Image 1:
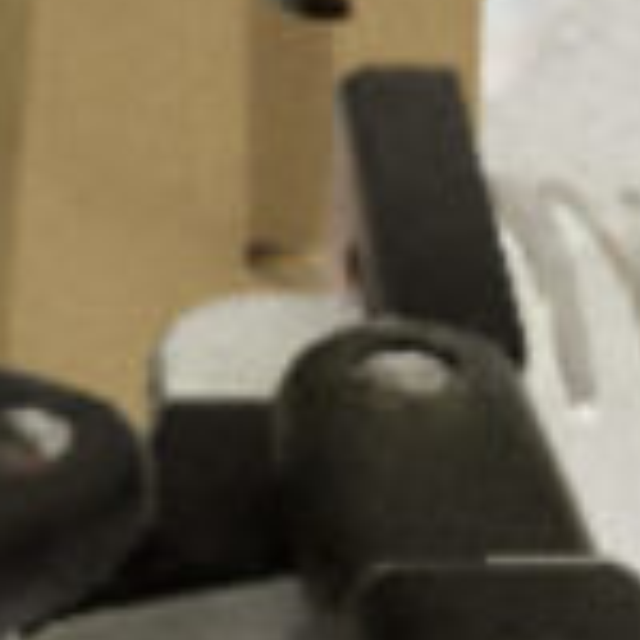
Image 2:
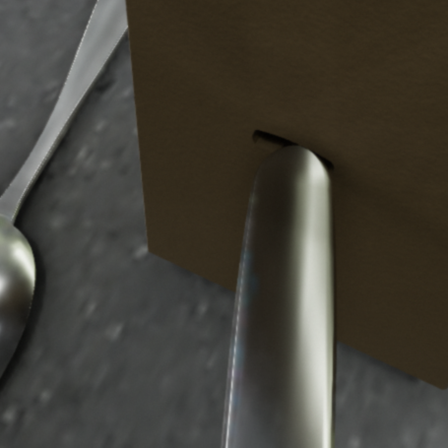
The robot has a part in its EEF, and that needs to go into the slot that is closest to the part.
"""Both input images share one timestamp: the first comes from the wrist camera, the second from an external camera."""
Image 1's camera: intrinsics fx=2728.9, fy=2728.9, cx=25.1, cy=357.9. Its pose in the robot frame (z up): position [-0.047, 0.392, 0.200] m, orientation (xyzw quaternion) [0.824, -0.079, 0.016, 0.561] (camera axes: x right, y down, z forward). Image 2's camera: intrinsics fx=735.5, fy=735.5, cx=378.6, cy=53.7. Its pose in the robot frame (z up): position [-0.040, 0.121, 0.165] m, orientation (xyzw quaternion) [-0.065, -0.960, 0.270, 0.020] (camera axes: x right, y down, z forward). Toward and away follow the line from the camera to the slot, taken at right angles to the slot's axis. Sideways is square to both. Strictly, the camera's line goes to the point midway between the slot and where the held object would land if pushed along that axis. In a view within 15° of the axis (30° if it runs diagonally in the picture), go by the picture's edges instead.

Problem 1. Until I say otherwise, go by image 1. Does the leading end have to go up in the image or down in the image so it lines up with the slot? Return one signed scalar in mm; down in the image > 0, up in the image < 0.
-2
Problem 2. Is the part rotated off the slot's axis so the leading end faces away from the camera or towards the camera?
Away
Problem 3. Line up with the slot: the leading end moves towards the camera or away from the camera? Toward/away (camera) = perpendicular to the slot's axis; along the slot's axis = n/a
Away
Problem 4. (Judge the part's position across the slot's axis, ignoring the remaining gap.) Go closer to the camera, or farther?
Farther.
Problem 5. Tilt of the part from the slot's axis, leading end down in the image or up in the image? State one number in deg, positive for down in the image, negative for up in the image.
0.0
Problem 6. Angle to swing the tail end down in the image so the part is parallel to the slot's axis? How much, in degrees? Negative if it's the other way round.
0.0
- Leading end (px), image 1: (289, 281)
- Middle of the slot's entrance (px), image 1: (291, 265)
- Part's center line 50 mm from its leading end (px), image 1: (342, 264)
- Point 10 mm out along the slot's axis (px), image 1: (331, 251)
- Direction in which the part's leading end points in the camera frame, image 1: [-0.02, 0.01, 1.00]
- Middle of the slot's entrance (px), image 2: (293, 152)
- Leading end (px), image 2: (295, 150)
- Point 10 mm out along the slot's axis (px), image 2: (261, 206)
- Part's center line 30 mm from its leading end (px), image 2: (284, 346)
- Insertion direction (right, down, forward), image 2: [0.35, -0.64, 0.68]
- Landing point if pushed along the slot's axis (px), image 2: (299, 144)
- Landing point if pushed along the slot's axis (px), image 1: (285, 282)
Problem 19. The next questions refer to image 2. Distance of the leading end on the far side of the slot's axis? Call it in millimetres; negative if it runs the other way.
-2
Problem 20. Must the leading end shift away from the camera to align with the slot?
Yes
